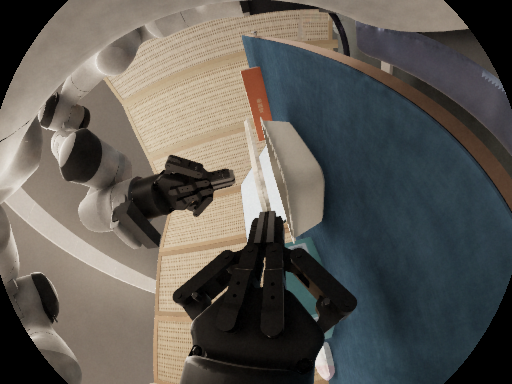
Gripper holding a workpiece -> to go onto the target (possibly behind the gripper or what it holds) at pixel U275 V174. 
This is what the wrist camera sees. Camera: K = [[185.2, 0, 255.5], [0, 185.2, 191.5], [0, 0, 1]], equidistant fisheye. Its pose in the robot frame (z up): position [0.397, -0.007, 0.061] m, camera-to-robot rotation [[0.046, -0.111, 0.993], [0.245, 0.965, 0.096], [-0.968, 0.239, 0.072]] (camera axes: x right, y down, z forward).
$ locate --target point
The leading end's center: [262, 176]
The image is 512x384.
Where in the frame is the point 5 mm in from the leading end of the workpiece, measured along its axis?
[259, 176]
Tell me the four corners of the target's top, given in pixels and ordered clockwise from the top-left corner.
[258, 112], [285, 180], [295, 251], [272, 171]
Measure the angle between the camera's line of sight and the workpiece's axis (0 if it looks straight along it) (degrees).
90°
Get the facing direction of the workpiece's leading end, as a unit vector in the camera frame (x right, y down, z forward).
[0.97, -0.23, -0.05]
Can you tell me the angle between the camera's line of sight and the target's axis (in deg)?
87°
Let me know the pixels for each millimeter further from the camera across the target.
0.0
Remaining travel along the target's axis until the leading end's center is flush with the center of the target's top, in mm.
18.8 mm
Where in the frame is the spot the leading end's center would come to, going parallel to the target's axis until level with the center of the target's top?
[276, 172]
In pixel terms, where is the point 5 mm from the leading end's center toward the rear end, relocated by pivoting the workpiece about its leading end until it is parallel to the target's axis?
[259, 176]
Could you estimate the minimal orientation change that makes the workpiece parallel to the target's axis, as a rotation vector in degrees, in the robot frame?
[-1, 1, 0]
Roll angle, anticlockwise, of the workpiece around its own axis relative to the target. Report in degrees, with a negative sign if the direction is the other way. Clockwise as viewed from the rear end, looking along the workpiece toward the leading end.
1
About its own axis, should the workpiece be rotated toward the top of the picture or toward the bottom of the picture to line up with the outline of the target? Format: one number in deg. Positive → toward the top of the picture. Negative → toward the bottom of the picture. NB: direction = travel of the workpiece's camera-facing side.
-1
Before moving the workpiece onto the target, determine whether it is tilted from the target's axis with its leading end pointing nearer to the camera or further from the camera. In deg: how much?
Further, 1°
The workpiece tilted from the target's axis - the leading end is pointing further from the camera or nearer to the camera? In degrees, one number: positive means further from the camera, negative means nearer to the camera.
1
